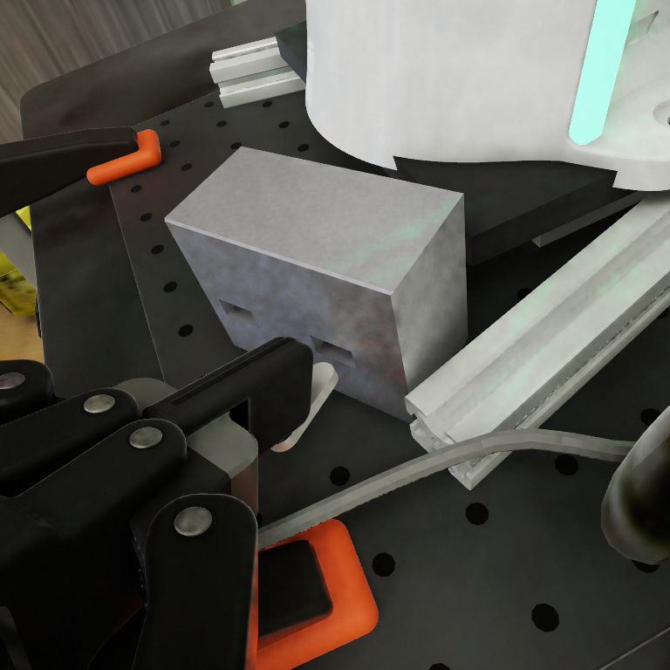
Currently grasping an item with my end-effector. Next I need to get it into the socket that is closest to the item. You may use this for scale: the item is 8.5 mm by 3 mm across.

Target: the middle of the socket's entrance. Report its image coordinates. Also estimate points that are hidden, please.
[333, 351]
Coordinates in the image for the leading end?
[328, 366]
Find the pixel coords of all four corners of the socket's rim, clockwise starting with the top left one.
[309, 335], [351, 351], [356, 368], [316, 352]
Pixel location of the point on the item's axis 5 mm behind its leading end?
[318, 381]
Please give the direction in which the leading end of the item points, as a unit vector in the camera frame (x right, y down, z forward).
[0.52, -0.71, 0.49]
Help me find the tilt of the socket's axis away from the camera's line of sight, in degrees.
65°
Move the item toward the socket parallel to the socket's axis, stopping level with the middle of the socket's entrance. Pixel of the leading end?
[338, 352]
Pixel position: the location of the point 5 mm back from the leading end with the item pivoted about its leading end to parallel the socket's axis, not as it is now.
[318, 381]
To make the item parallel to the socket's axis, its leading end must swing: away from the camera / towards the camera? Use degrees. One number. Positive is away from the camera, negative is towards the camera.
-3
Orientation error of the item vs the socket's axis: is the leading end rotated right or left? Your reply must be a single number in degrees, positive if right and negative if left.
0
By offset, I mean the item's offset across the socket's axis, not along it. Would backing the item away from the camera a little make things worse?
No
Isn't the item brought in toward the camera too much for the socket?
Yes
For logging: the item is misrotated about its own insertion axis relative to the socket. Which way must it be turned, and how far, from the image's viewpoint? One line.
clockwise 15 degrees
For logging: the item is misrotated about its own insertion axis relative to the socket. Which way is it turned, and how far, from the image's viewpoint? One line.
counterclockwise 15 degrees
